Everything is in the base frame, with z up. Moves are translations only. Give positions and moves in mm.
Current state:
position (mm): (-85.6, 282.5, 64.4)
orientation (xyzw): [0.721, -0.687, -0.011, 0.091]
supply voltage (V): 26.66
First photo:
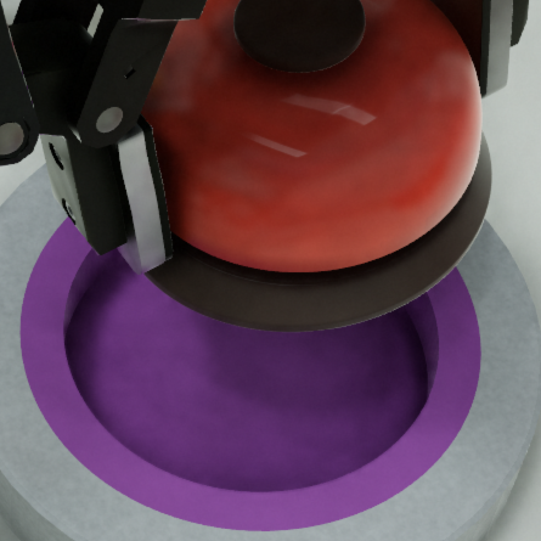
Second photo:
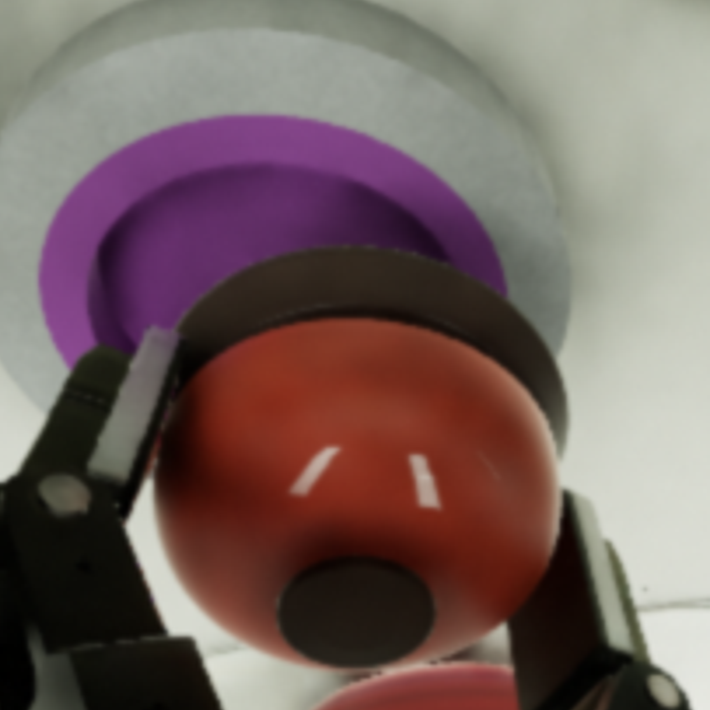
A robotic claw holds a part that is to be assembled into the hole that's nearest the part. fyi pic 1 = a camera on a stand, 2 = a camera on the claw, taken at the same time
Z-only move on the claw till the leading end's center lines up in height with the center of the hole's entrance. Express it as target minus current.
(0.0, 0.0, -28.1)
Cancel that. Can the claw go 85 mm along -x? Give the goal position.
(-170.6, 282.5, 64.4)
